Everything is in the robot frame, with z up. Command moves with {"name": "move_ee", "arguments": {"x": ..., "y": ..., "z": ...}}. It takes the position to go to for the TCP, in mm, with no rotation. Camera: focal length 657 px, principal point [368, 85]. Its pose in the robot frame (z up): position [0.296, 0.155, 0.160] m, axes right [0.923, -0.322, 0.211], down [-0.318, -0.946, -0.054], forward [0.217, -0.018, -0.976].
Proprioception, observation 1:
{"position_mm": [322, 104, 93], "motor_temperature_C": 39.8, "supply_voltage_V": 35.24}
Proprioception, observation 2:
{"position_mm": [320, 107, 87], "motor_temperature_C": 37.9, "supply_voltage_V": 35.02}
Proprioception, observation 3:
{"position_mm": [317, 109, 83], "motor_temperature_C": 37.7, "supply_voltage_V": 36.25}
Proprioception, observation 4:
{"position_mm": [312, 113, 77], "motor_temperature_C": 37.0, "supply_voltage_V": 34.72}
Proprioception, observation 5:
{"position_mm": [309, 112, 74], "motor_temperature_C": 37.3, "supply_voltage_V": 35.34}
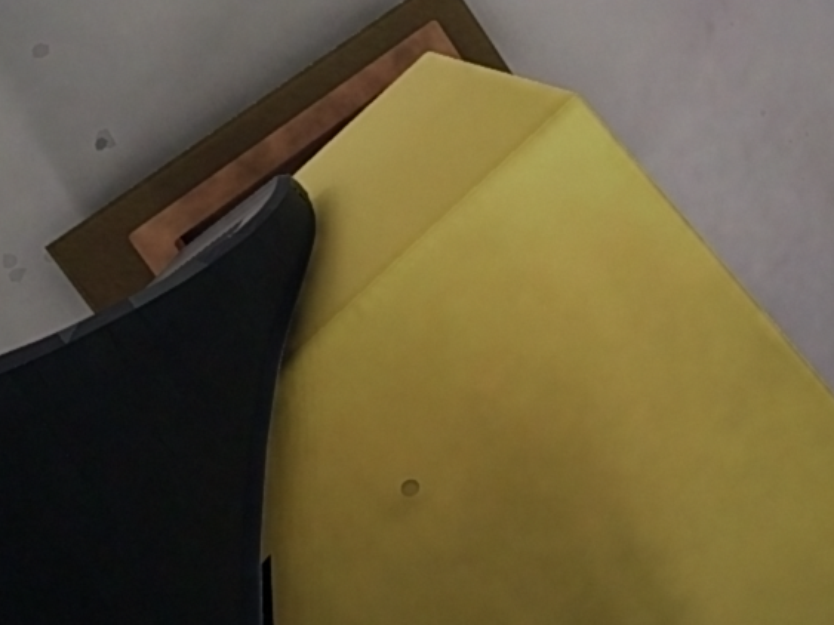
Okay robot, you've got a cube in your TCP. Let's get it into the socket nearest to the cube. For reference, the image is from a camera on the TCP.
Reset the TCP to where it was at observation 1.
{"name": "move_ee", "arguments": {"x": 322, "y": 104, "z": 93}}
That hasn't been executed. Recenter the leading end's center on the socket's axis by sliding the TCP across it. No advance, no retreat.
{"name": "move_ee", "arguments": {"x": 310, "y": 112, "z": 74}}
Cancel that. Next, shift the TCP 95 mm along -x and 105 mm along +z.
{"name": "move_ee", "arguments": {"x": 214, "y": 112, "z": 179}}
